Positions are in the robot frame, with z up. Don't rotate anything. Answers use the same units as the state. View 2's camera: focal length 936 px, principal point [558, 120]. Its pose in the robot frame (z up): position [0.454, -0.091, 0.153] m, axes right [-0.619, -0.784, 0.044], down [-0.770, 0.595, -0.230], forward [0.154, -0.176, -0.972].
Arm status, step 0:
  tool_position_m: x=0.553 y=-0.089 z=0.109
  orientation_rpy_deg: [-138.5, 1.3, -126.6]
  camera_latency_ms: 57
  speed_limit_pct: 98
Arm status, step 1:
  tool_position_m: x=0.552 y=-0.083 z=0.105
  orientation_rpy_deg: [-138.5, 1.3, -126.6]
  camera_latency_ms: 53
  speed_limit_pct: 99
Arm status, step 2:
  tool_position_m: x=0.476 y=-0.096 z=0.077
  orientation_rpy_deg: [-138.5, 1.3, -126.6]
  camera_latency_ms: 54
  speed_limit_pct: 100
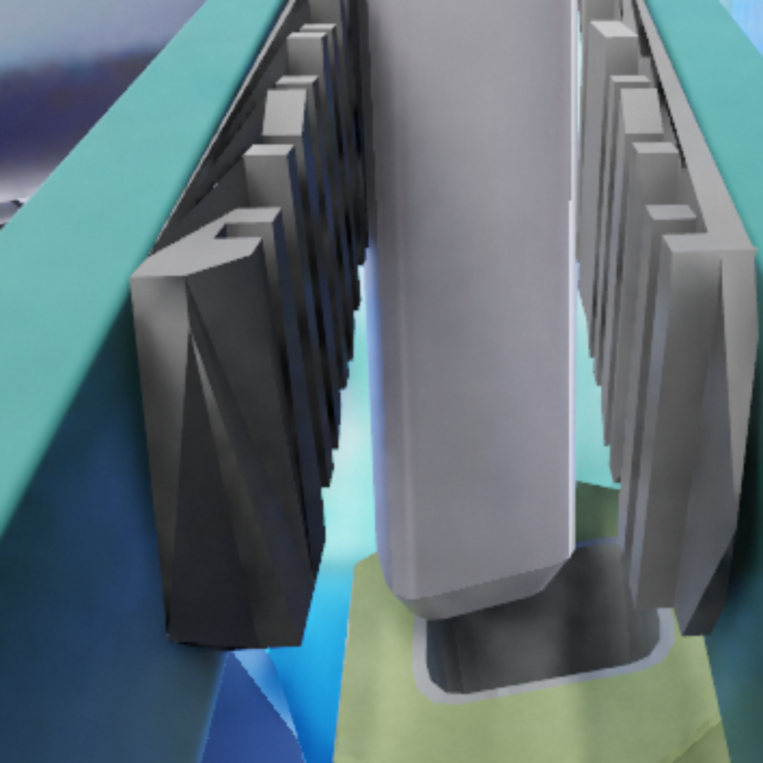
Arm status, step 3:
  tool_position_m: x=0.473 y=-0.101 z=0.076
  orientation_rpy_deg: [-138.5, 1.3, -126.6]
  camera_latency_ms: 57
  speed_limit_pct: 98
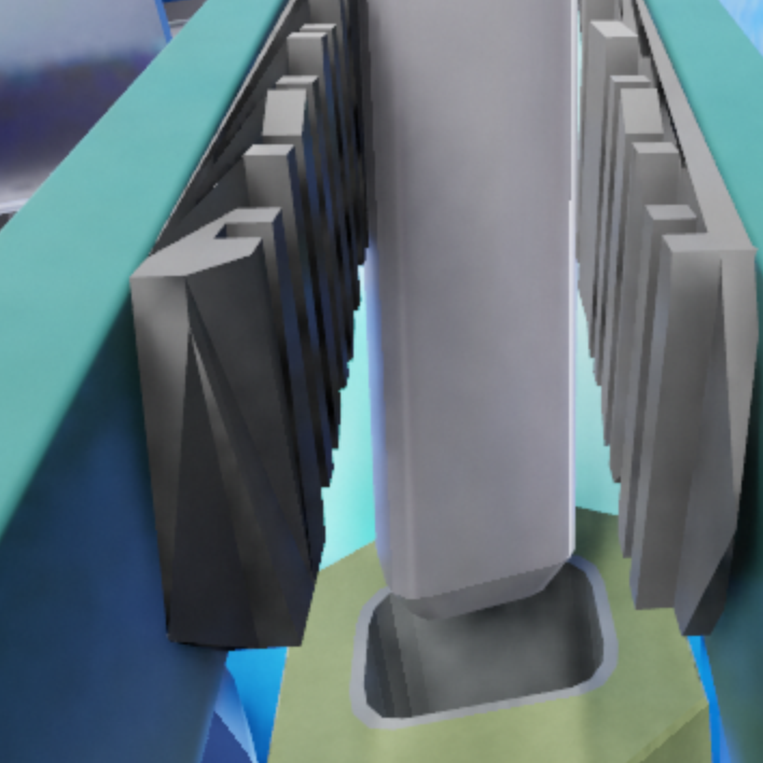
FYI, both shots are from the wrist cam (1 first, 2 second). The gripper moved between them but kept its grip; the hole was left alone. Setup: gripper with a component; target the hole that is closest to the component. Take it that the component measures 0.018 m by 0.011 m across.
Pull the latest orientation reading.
[-138.5, 1.3, -126.6]
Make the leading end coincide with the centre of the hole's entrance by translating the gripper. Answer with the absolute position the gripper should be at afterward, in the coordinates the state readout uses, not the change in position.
x=0.469 y=-0.099 z=0.078
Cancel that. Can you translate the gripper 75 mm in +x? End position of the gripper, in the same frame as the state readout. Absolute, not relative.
x=0.548 y=-0.101 z=0.076
